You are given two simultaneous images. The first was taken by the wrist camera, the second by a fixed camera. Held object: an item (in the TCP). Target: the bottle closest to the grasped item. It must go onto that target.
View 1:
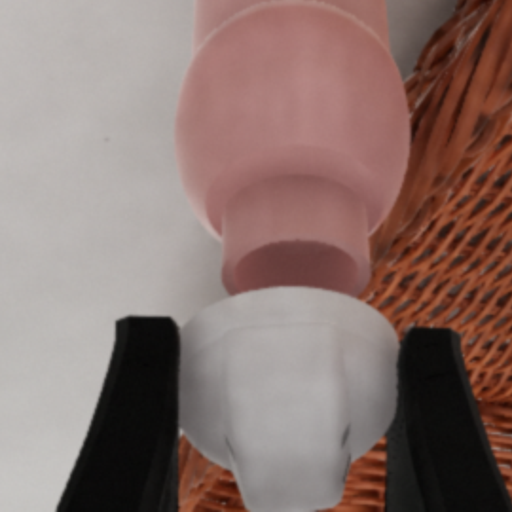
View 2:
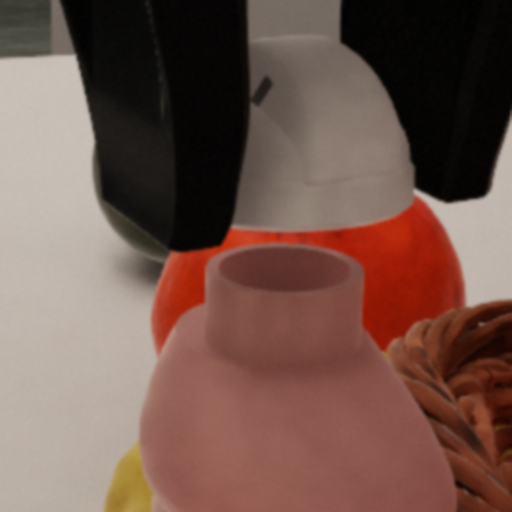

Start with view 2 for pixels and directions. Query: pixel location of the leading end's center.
(291,206)
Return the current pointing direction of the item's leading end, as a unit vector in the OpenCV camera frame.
[0.02, 0.96, 0.26]
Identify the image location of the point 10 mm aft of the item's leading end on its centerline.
(291,120)
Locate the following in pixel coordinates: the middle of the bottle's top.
(284,268)
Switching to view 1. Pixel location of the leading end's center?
(285,352)
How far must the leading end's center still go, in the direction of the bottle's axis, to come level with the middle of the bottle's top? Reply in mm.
9 mm
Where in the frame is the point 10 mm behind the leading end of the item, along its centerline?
(288,423)
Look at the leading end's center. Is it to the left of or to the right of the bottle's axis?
left
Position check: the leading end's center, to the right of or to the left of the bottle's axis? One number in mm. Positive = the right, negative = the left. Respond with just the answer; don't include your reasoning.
-1
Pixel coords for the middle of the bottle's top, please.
(296,276)
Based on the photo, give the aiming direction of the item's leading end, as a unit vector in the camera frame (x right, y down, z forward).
[-0.07, -0.70, 0.71]
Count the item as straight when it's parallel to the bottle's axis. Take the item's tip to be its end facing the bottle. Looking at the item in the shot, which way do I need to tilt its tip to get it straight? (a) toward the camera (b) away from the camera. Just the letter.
a
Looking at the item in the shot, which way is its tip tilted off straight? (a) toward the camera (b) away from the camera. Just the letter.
b
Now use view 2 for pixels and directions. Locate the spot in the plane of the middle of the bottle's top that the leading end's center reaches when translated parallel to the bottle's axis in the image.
(289,278)
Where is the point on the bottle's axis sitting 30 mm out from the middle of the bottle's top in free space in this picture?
(291,20)
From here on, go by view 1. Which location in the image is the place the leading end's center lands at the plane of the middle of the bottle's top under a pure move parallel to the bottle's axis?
(284,291)
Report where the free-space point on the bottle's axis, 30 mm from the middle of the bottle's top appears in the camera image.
(300,505)
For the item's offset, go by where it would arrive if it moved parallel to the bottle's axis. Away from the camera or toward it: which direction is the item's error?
Away from the camera.
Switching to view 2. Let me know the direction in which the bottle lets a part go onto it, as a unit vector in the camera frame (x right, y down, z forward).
[-0.01, 0.94, 0.35]
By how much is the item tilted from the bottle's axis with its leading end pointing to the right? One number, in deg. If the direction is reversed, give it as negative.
2
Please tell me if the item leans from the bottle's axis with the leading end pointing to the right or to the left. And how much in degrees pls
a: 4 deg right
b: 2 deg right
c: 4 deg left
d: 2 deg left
b
